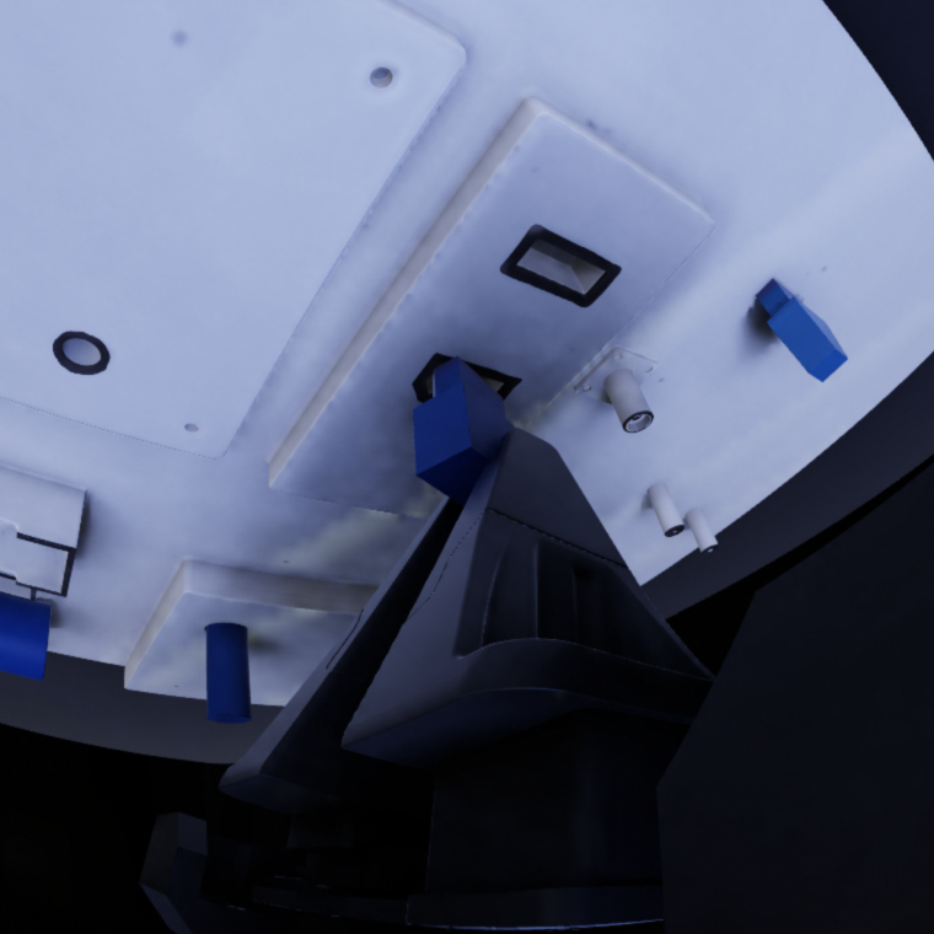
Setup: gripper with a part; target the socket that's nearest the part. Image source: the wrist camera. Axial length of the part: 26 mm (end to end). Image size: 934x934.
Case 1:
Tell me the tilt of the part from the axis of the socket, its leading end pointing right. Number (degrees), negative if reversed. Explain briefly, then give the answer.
Leading end at [465, 386]
20 mm back along its center line: [474, 460]
If it were straight, that would be at [486, 462]
The difference has a component of 10.5 px left
At about 5.2 px/mm, that's 10.5 / 5.2 = 2.0 mm
Its back end leans asin(2.0 / 20) = 6° that way, so its leading end points right
So: 6
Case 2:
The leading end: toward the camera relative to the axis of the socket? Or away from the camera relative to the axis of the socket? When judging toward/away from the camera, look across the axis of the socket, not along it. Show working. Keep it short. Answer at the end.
Leading end at [465, 386], socket at [462, 388]
Gap along the axis ≈ 4.6 mm
Pushed straight in, it lands at [461, 370]
Its miss has a component of 17.6 px toward the camera
Scale that way ≈ 2.9 px/mm
Offset = 17.6 / 2.9 = 6.1 mm
So: toward
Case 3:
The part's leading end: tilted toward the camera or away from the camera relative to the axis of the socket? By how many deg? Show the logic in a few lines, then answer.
If it were straight, the part would be seen about 51° from end-on
It's seen about 46° from end-on
Its back end leans 51 - 46 = 5° toward the camera, so its leading end points away from the camera
So: away, 5°
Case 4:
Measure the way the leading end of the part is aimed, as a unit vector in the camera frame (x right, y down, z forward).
[-0.08, -0.63, 0.78]
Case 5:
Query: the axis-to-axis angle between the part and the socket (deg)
7°
